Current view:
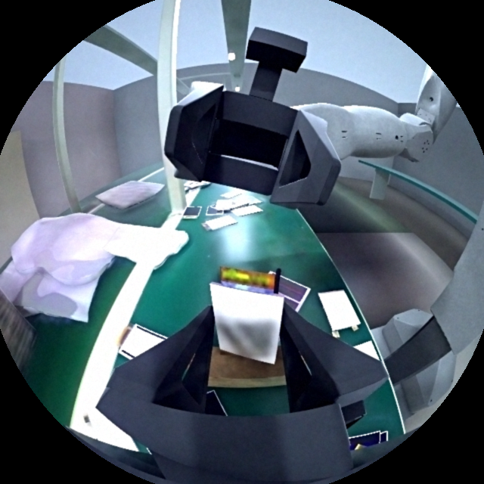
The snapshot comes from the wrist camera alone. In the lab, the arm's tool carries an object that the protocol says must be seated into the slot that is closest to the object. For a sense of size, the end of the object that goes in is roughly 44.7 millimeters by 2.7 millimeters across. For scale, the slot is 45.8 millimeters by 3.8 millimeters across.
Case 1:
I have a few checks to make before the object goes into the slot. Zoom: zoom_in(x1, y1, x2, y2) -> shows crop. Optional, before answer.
zoom_in(180, 240, 340, 400)
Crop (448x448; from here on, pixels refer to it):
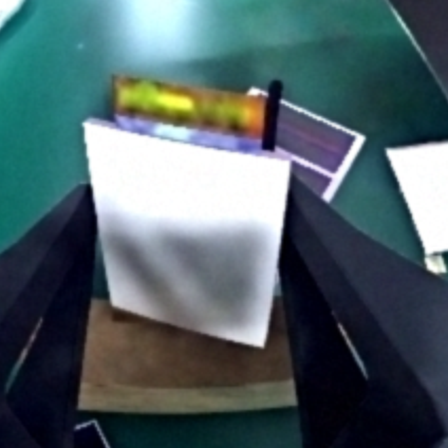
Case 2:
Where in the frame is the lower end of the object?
x=186, y=325
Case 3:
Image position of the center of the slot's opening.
x=189, y=317
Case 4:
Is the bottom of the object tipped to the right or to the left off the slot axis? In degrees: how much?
1 degree right
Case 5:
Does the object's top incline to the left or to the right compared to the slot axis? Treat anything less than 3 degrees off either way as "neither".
neither
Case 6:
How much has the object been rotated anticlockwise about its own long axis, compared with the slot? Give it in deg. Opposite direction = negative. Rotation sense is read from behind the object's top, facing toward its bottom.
-22
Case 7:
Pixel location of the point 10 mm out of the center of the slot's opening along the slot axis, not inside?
x=189, y=305
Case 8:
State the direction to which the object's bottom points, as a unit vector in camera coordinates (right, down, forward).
[0.02, 0.95, 0.31]
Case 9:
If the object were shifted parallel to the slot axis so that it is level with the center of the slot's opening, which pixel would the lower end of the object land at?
x=186, y=334
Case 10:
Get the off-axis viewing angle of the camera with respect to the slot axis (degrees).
21
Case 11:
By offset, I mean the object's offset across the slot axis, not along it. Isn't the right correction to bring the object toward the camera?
No
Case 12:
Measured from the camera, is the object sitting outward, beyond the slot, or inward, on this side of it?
Inward
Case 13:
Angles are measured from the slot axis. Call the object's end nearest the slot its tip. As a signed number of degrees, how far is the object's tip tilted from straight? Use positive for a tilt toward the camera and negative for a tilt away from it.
+15°
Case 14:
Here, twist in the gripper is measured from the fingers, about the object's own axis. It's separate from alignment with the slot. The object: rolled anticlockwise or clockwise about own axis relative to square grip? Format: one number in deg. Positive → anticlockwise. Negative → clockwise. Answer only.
-21
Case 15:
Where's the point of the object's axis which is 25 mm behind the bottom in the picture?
x=185, y=268
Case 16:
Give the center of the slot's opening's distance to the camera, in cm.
15.5 cm
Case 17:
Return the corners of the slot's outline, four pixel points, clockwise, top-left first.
x=112, y=310, x=265, y=307, x=267, y=318, x=111, y=321
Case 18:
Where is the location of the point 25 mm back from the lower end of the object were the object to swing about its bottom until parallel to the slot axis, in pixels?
x=186, y=291
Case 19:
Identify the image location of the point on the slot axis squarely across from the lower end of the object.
x=189, y=307
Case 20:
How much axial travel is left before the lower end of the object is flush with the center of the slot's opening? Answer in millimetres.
8.2 mm
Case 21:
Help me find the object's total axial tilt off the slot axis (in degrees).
16
